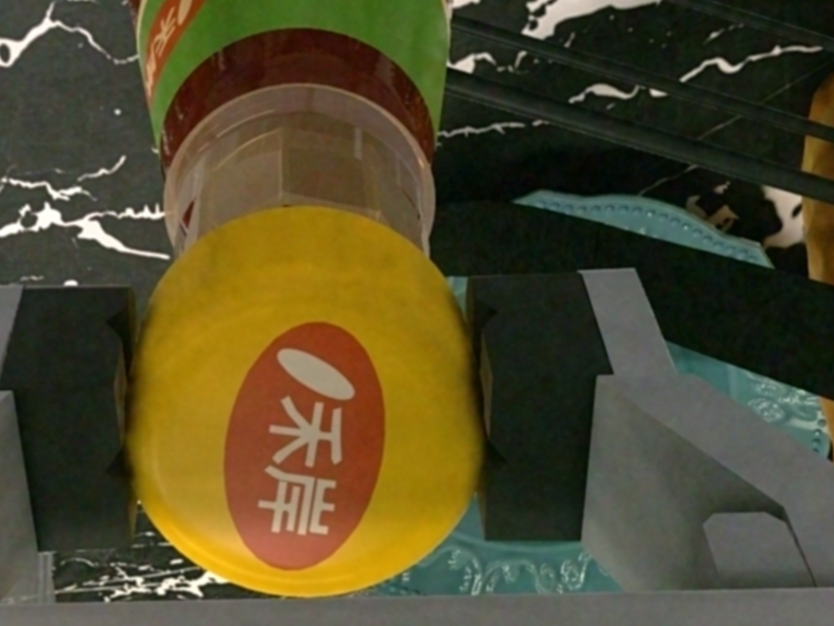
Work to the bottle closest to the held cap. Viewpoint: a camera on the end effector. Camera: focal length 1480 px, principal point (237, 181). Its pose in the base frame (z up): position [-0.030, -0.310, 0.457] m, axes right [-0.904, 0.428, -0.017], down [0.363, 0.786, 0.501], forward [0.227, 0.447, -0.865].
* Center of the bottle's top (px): (302, 299)
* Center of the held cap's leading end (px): (302, 361)
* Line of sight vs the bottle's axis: 35°
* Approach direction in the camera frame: [0.02, -0.50, 0.87]
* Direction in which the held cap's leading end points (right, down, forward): [0.03, -0.31, 0.95]
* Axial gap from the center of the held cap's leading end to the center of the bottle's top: 13.0 mm
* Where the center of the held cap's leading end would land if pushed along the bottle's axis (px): (300, 283)
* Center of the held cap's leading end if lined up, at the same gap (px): (305, 378)
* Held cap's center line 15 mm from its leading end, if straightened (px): (306, 468)

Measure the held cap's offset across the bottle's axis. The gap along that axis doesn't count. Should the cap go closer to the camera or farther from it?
Farther

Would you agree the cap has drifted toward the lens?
Yes

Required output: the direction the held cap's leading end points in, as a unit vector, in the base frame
[0.07, 0.19, -0.98]

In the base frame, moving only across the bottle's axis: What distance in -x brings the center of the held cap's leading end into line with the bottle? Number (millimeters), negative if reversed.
-0.6

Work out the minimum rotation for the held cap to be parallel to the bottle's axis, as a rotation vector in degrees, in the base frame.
[-11, 4, 0]

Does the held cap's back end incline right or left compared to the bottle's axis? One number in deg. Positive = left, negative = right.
0

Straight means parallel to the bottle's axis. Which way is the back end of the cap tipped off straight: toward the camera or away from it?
The back end is tipped toward the camera.

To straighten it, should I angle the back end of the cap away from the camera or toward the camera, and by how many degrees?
Away from the camera, 12 degrees

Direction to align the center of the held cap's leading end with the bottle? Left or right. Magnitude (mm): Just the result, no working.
Right, 0.2 mm
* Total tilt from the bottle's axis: 12°
